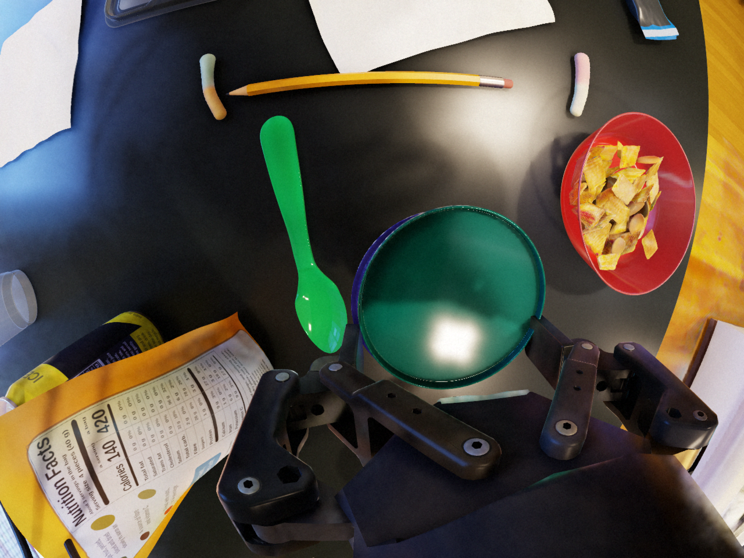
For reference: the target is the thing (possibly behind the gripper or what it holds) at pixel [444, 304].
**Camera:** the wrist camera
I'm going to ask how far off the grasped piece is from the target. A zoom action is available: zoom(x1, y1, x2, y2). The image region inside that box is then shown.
zoom(220, 80, 590, 450)
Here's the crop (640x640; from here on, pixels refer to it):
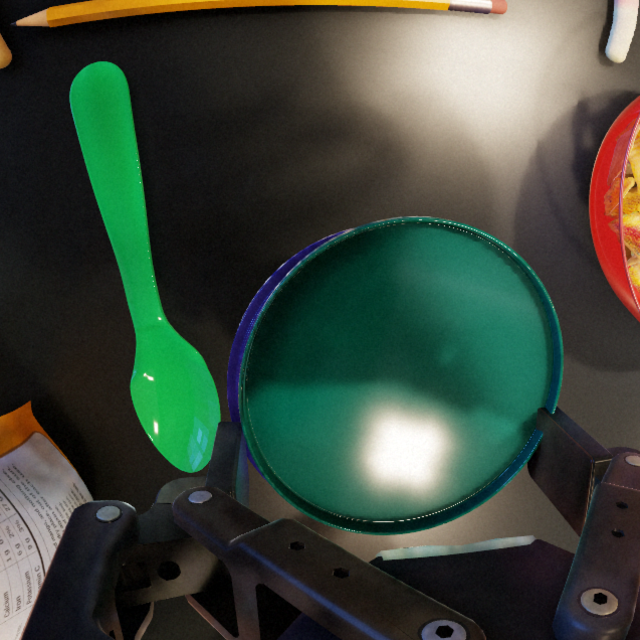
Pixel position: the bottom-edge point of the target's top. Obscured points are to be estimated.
(376, 524)
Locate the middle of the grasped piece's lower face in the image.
(405, 382)
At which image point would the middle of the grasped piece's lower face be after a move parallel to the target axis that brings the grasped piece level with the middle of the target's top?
(402, 378)
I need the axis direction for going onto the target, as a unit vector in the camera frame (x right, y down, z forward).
[0.00, -0.26, 0.97]
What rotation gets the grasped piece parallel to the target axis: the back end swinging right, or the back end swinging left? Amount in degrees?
1° right
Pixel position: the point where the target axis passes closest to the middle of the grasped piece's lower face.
(390, 392)
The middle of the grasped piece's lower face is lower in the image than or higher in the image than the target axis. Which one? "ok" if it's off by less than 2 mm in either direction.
Higher
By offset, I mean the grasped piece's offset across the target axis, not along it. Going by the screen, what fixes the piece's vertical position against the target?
Bring it lower
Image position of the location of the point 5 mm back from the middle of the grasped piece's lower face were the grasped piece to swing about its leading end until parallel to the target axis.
(410, 388)
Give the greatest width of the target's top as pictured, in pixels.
313
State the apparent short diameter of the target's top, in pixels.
289
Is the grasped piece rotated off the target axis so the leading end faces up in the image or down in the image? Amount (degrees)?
1° up
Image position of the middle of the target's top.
(388, 388)
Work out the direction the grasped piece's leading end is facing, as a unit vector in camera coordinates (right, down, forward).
[0.01, -0.28, 0.96]
